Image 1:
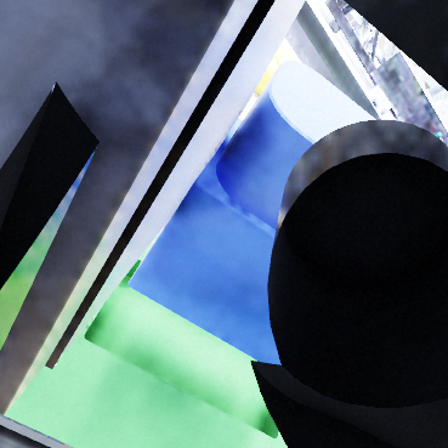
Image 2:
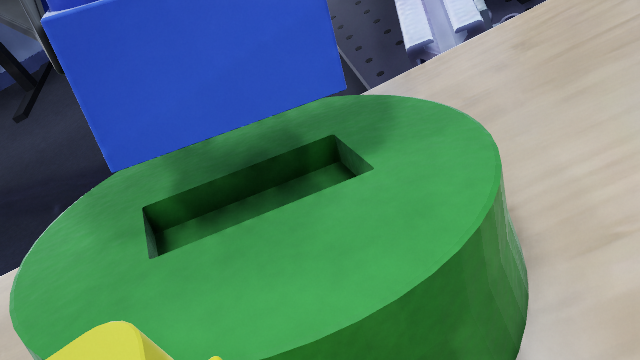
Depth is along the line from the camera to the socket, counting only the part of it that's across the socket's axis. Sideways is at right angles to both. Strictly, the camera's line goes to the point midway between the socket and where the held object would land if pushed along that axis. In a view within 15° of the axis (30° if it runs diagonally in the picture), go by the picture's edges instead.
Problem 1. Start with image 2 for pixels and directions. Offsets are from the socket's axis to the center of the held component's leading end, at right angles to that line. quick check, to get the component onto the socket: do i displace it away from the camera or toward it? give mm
away from the camera, 1.7 mm
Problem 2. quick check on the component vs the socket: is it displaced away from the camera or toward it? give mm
toward the camera, 1.7 mm
